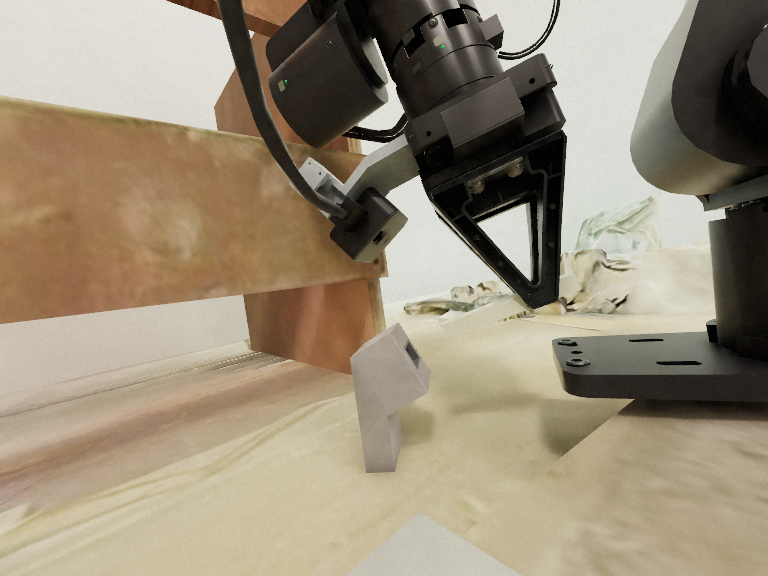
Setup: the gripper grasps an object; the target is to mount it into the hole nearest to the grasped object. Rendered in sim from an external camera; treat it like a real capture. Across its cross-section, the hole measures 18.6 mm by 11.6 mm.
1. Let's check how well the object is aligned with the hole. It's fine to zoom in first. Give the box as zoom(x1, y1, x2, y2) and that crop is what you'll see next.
zoom(380, 240, 560, 420)
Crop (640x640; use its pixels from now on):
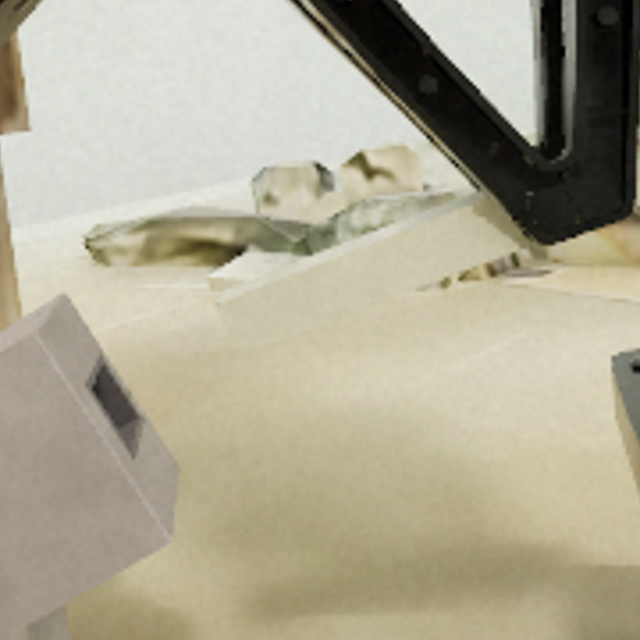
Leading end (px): x=229, y=322
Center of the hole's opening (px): x=116, y=404
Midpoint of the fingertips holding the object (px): x=559, y=214
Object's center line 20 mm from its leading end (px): x=343, y=278
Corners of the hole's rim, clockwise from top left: x=103, y=361, x=139, y=417, x=131, y=450, x=91, y=389
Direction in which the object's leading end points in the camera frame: [-0.89, 0.39, 0.25]
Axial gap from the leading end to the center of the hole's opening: 23.2 mm
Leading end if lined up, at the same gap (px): x=233, y=332
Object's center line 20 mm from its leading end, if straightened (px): x=332, y=259
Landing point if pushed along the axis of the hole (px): x=114, y=392
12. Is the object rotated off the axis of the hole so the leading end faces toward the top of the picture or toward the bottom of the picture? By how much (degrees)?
10 degrees up
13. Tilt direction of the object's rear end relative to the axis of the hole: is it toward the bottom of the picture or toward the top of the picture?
Down
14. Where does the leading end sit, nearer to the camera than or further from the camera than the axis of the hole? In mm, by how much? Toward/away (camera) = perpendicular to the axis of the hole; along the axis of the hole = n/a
Unclear from this view: somewhere between 4.0 mm nearer and 8.0 mm further. A closer look or another angle would help.
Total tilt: 10 degrees
